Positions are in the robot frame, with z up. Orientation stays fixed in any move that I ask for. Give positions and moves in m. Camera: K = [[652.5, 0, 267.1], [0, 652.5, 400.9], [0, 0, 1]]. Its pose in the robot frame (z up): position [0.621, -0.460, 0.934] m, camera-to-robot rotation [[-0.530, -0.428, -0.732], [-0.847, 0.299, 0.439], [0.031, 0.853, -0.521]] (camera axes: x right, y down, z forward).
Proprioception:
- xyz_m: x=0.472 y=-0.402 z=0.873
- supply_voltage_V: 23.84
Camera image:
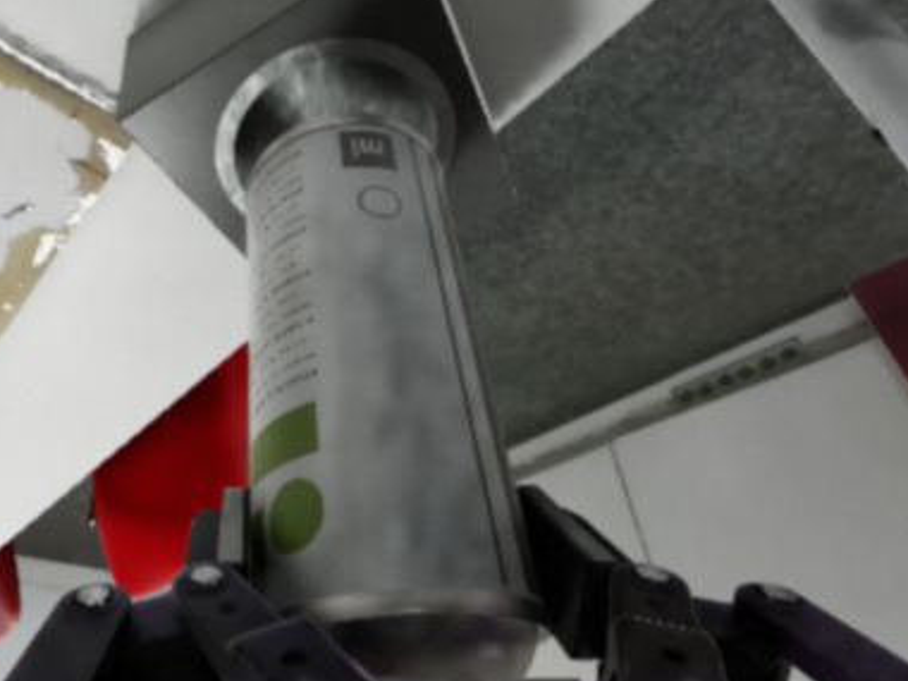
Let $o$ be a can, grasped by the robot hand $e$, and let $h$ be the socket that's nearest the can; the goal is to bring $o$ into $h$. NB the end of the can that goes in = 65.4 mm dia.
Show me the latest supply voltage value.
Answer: 23.84 V
